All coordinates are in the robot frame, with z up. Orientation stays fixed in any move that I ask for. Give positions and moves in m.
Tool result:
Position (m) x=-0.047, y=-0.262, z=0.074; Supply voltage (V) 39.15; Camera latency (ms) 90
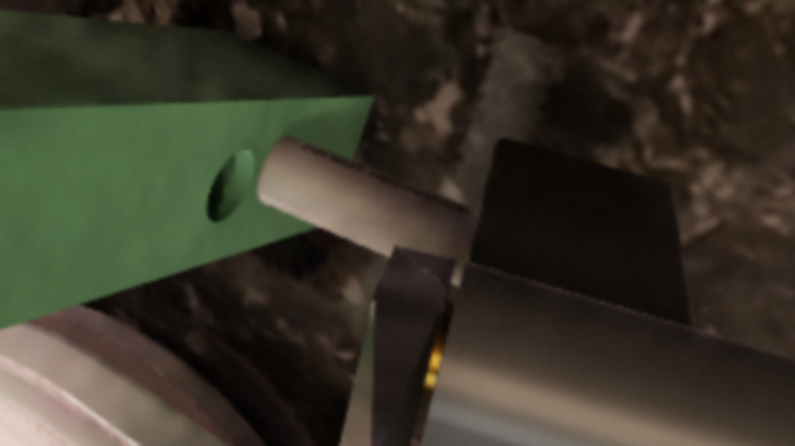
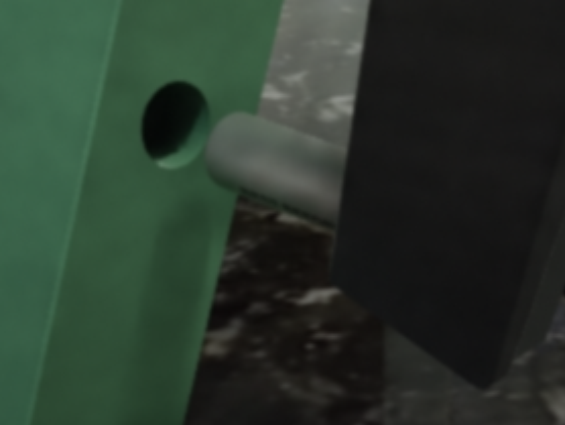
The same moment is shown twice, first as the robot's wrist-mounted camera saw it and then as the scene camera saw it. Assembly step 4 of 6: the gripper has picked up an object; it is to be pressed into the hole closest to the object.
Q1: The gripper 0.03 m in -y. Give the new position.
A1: x=-0.047, y=-0.292, z=0.074
